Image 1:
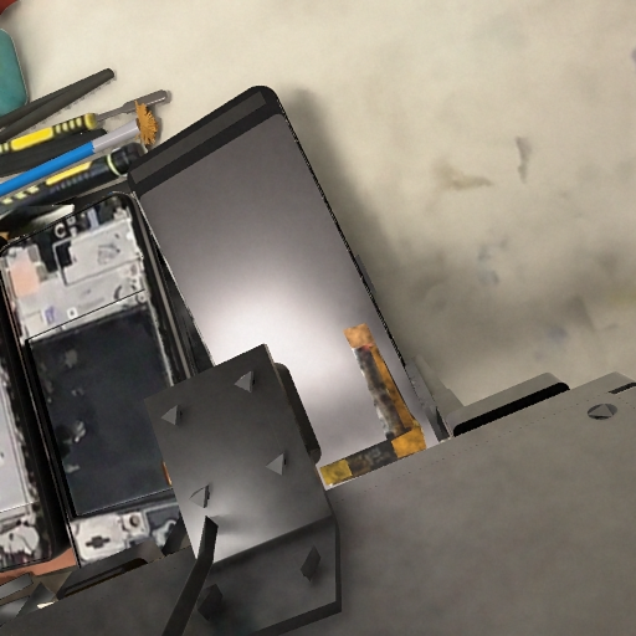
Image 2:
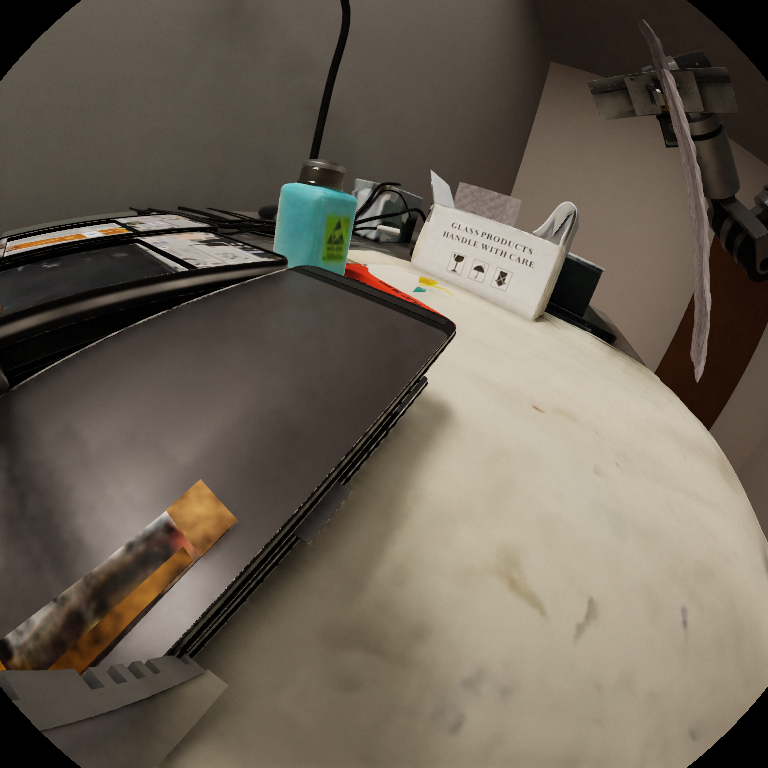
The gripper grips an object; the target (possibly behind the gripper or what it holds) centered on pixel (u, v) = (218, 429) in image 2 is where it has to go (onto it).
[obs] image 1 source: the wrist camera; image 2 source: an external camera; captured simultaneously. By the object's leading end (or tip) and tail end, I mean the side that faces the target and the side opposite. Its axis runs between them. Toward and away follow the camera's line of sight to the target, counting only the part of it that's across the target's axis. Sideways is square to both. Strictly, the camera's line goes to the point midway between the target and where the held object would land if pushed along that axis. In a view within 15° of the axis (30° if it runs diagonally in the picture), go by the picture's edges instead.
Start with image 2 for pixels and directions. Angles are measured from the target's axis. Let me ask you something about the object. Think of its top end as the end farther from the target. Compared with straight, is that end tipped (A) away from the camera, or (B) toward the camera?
B
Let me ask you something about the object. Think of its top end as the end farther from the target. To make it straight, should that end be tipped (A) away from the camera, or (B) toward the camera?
A
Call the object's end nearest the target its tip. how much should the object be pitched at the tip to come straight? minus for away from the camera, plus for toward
+4°
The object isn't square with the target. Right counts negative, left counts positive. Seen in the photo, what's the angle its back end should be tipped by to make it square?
-4°
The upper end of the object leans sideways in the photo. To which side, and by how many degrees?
Left, 4°
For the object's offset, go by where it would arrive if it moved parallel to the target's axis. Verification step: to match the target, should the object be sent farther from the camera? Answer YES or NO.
NO
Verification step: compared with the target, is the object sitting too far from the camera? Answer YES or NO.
YES
